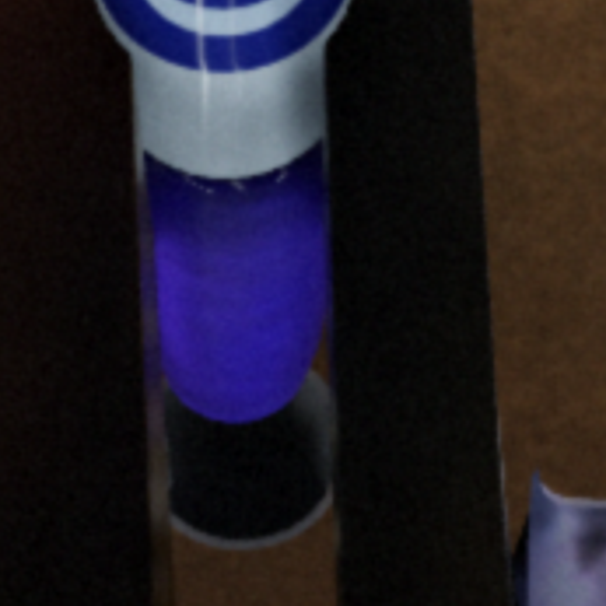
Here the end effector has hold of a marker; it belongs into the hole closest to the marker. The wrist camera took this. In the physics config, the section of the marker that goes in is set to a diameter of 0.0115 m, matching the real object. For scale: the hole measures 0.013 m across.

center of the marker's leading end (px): [235, 348]
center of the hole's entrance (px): [241, 446]
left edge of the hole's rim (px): [144, 452]
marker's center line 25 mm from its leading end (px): [231, 203]
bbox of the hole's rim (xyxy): [144, 355, 339, 539]
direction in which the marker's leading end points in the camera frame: [0.00, 0.45, 0.90]
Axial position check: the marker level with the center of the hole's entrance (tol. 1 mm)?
no
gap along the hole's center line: 17 mm
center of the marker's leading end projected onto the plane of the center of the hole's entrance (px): [242, 449]
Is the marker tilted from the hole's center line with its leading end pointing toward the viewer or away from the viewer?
away
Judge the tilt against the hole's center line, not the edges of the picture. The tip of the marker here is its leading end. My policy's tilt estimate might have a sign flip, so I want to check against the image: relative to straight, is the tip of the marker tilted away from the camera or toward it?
The tip is tilted away from the camera.
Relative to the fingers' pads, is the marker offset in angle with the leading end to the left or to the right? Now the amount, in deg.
0.8 deg left
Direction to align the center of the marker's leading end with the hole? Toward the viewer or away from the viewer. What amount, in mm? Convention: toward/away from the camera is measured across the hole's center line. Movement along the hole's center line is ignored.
0 mm
